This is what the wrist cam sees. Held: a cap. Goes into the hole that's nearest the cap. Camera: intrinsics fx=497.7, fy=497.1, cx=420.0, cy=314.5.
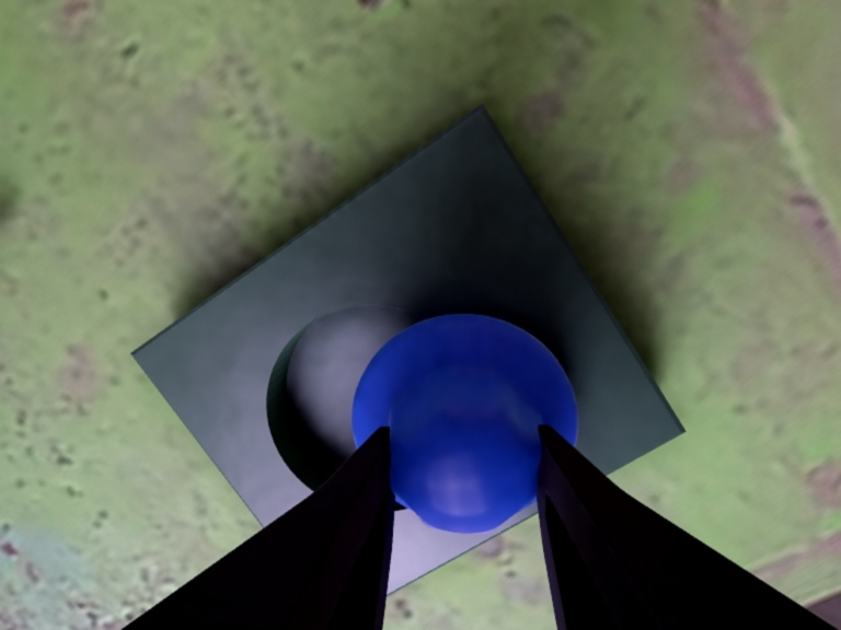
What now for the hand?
Swing the cap's tail end 5 degrees to the near side, pivoting on its leading end. Move the cap 23.5 mm left and 6.0 mm to the far side. Then guide it straight in.
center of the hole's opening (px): [373, 412]
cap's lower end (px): [463, 420]
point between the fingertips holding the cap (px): [463, 447]
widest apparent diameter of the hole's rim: 219 px
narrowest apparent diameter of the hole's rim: 205 px
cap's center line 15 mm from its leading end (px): [463, 451]
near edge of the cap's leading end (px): [485, 315]
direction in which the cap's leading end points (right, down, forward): [0.08, -0.25, 0.96]
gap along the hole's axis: 8.4 mm
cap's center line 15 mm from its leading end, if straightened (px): [464, 446]
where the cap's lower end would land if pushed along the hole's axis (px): [462, 408]
